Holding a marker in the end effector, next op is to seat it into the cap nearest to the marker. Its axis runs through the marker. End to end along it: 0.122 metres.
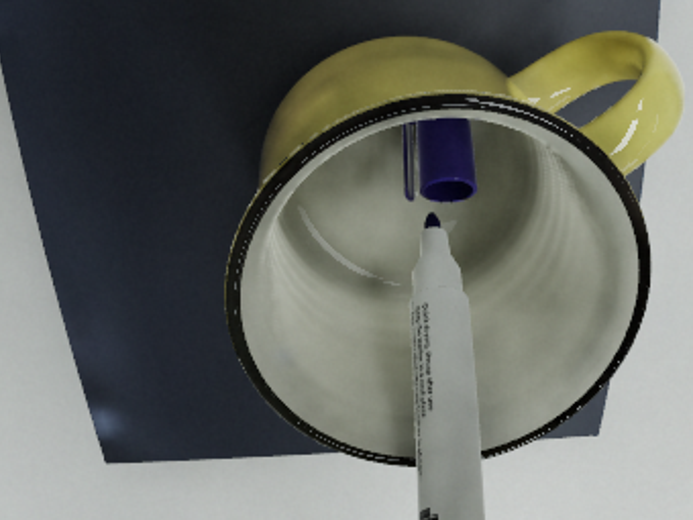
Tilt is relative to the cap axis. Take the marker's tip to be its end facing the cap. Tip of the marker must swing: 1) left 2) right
2
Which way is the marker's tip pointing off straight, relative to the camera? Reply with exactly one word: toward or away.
away
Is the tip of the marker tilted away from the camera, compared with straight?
Yes
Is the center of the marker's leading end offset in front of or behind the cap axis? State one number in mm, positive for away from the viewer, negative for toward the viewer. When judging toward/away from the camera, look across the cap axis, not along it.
3
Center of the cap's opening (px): (448, 191)
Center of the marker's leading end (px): (431, 213)
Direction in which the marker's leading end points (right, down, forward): [0.03, -0.90, 0.44]
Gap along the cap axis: 5 mm
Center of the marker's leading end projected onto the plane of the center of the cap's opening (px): (430, 196)
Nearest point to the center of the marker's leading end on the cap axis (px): (449, 207)
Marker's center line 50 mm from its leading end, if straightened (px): (439, 396)
